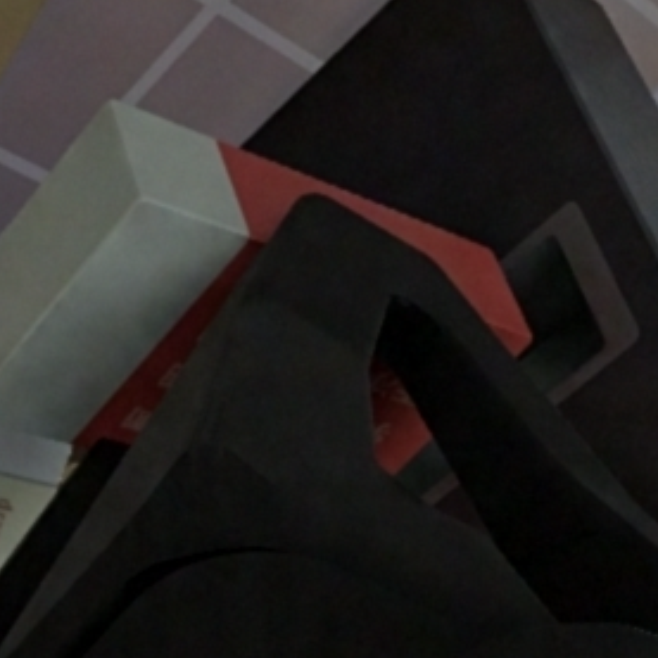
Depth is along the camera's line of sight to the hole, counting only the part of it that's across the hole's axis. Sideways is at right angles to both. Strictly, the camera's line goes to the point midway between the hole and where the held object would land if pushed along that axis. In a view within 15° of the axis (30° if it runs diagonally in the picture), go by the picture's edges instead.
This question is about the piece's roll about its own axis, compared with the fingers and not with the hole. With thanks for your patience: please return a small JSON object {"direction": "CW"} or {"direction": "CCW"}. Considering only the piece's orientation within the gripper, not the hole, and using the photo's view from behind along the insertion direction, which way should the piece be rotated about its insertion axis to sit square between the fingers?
{"direction": "CCW"}
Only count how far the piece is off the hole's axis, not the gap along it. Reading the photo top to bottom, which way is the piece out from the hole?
Toward the bottom
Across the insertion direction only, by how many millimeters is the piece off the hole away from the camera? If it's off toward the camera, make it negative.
+1.4 mm
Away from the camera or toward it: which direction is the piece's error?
Away from the camera.
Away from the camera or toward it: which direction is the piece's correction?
Toward the camera.
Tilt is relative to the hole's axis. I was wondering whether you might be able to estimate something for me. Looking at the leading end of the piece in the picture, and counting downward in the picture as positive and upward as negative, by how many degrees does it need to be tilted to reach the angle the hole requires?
+7°
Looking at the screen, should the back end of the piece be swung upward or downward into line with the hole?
upward
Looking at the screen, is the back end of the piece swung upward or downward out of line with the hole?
downward
